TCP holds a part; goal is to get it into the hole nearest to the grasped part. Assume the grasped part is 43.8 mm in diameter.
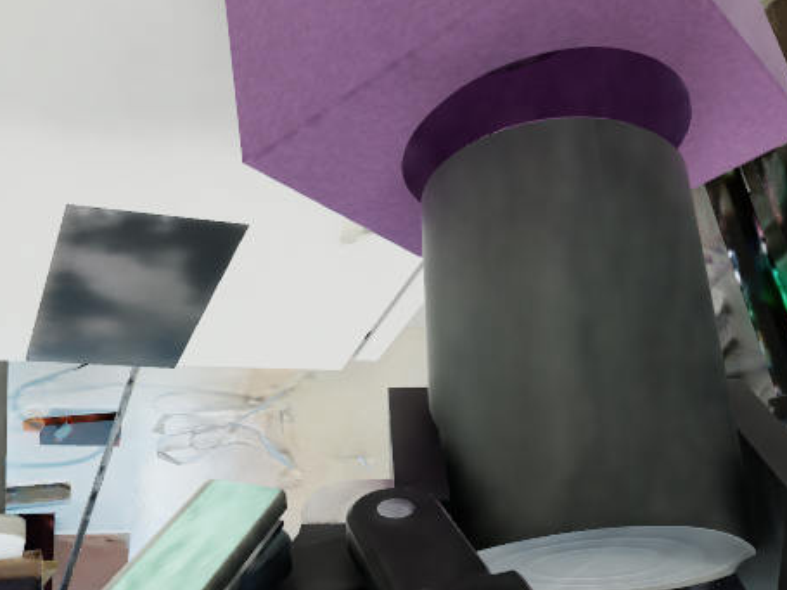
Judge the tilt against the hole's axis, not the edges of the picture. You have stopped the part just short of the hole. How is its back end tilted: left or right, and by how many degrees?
Left, 7°
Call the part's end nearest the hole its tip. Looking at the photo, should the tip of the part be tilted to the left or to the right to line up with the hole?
To the left.
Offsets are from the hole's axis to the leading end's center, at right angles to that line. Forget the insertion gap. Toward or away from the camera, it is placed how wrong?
Too far away from the camera
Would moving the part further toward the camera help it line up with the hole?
Yes
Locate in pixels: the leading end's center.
(551, 193)
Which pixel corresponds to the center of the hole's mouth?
(546, 148)
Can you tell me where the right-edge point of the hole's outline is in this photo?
(692, 105)
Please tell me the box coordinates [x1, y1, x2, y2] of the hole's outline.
[402, 46, 690, 228]
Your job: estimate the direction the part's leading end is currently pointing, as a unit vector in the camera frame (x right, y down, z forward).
[-0.03, -0.89, 0.45]
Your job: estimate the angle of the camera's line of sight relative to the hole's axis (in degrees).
56
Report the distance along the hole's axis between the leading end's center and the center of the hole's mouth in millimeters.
5.1 mm
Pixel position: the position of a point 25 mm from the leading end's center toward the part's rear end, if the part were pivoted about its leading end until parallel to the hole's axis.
(587, 325)
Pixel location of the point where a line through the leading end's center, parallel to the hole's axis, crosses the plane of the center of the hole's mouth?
(545, 168)
